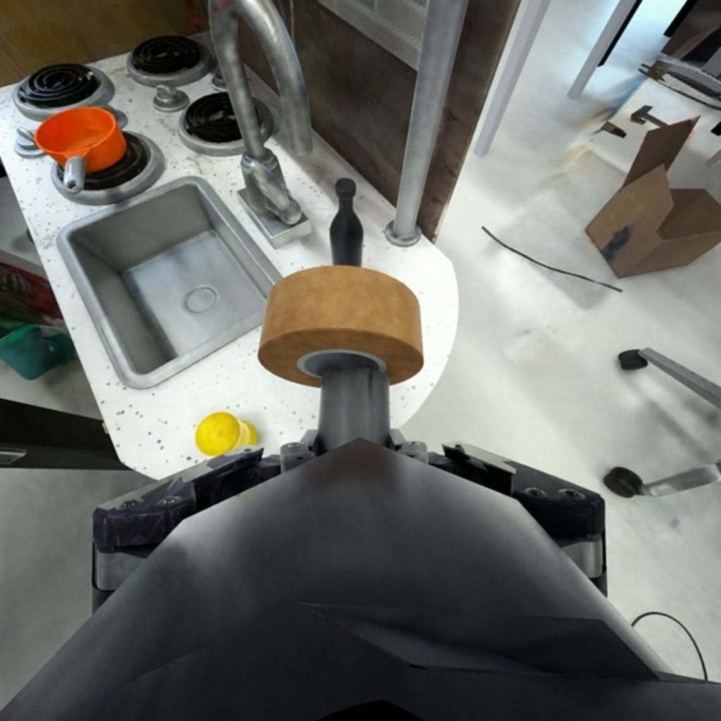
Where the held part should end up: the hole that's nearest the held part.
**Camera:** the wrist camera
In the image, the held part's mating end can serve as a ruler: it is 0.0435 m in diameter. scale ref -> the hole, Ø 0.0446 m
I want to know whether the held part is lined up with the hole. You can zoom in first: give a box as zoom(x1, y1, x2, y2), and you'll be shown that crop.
zoom(260, 310, 440, 490)
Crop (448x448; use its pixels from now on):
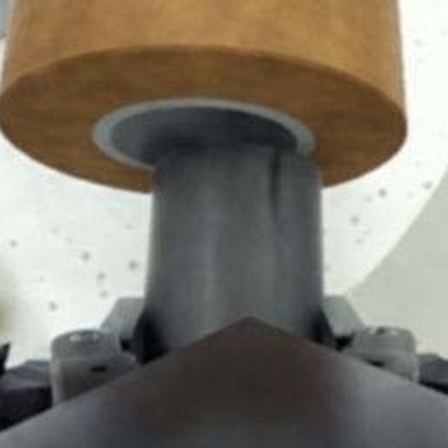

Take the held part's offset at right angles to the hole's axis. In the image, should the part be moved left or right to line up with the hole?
Left

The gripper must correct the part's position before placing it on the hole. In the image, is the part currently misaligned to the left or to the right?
To the right

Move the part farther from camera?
No

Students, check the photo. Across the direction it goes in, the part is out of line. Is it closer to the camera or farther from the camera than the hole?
Farther

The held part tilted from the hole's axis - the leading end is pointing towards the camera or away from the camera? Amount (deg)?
0 degrees

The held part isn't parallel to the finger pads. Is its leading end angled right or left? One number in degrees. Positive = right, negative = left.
2
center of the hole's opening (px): (204, 143)
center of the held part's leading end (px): (237, 172)
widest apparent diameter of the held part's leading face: 168 px
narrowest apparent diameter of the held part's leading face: 54 px
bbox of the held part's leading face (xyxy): [153, 142, 321, 196]
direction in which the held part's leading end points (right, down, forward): [0.01, -0.92, 0.38]
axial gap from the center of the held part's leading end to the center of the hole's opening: 1.5 mm
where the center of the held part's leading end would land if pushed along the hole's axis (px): (237, 166)
